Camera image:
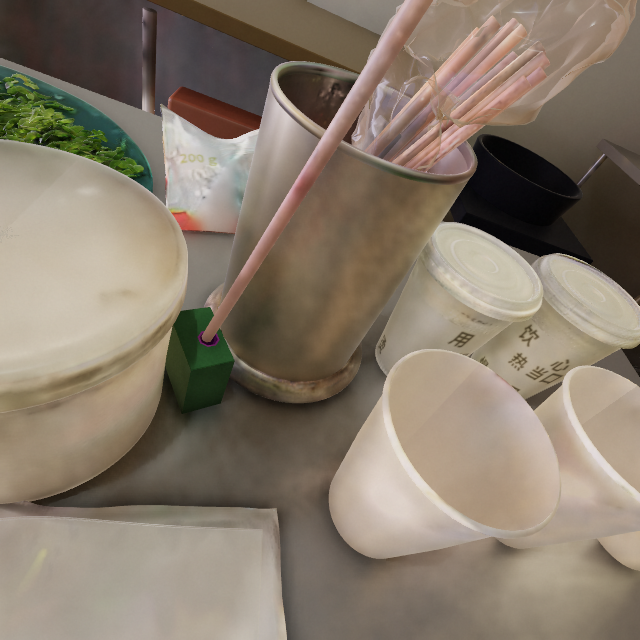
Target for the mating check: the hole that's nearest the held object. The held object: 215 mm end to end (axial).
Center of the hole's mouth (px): (208, 338)
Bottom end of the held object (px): (206, 337)
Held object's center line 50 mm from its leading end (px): (241, 283)
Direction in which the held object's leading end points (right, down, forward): [-0.50, 0.50, 0.71]
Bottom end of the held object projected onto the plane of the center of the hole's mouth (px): (206, 339)
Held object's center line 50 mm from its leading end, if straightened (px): (223, 266)

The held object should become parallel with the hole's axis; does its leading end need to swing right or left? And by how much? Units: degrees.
Right, 10°

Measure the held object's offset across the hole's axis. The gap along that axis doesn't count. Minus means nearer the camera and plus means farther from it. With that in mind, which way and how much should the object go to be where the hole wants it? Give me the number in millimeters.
+1.2 mm

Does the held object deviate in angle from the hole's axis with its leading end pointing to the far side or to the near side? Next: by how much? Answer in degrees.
Far side, 8°

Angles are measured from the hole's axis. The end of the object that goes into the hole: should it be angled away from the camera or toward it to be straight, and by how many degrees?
Toward the camera, 8°
